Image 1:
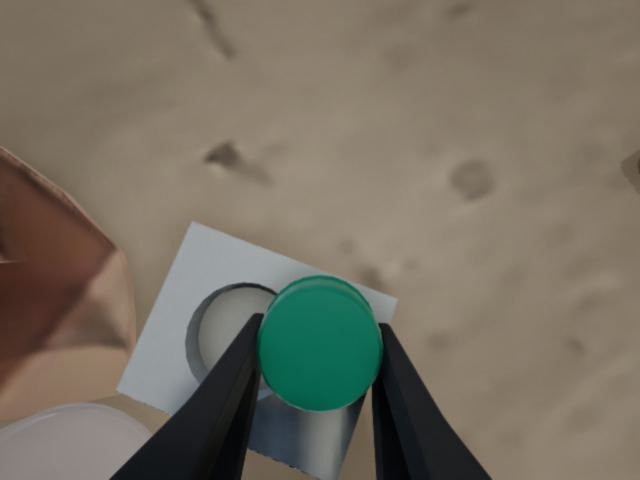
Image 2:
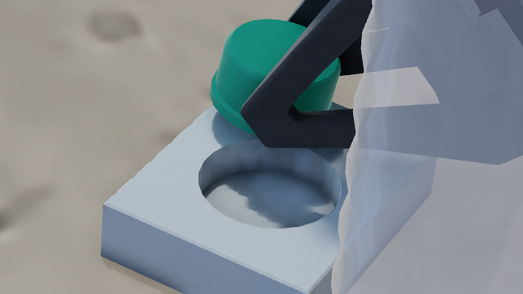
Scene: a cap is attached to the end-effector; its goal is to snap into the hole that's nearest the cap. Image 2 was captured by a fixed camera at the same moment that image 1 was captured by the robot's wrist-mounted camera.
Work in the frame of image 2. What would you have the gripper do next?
Tilt the cap's tail end 7.6° left, pivoting on its leading end. Move the cap 2.6 mm right and 28.1 mm toward the camera. Then guide it straight in.
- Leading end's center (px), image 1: [319, 330]
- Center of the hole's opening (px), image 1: [242, 341]
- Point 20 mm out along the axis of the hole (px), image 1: [223, 353]
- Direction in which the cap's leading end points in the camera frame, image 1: [0.00, 0.02, 1.00]
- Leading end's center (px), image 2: [270, 102]
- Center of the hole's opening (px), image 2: [270, 182]
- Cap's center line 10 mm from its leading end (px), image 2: [277, 75]
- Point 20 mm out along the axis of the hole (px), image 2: [276, 126]
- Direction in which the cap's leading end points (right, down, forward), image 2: [-0.22, 0.78, 0.59]
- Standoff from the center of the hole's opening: 8.4 mm
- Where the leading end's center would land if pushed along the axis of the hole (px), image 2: [267, 124]
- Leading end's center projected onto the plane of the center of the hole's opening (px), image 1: [320, 326]

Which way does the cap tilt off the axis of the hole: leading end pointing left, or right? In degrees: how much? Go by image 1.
Left, 1.0°
